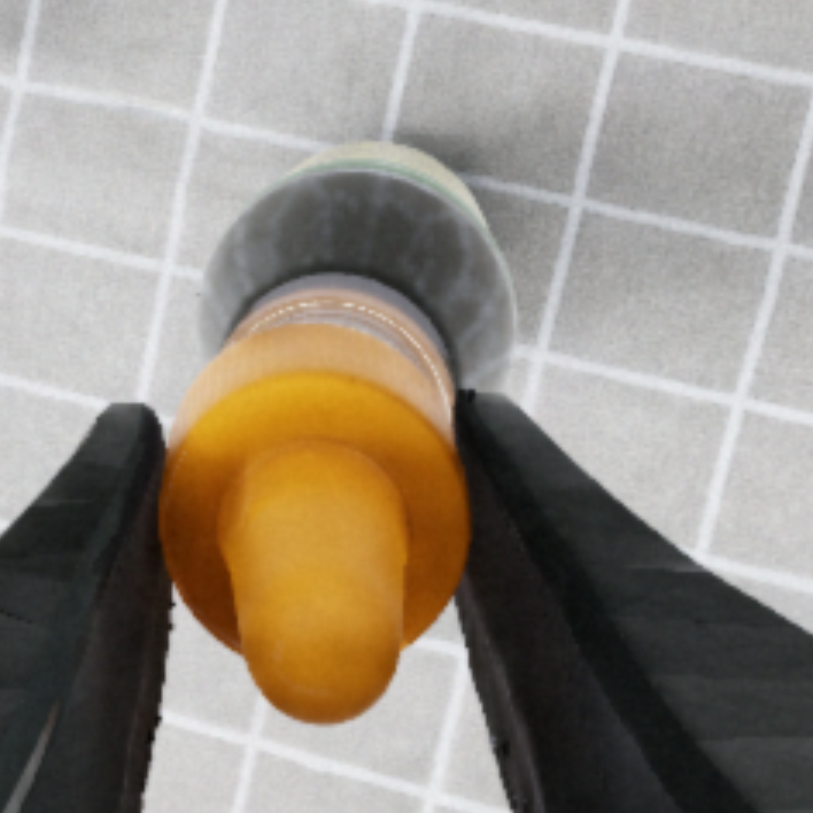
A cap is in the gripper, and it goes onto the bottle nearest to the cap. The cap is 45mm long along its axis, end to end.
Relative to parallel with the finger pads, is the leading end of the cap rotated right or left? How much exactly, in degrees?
0°
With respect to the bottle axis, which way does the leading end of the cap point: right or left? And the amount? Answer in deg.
left, 6°
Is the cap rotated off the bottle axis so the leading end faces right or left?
left
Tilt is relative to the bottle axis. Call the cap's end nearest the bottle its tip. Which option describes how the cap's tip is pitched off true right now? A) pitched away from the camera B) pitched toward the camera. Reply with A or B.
A
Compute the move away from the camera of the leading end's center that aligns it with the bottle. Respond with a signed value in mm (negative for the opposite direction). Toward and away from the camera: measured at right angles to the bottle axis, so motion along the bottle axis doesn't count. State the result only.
0.2
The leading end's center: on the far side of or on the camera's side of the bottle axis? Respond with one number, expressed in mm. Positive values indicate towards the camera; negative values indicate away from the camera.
0.2
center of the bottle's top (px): (327, 417)
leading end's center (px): (310, 462)
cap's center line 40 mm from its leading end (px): (321, 643)
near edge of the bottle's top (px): (355, 319)
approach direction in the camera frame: [0.15, -0.08, 0.98]
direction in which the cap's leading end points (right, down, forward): [0.04, -0.07, 1.00]
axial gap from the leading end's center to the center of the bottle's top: 17.5 mm
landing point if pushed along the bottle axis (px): (324, 415)
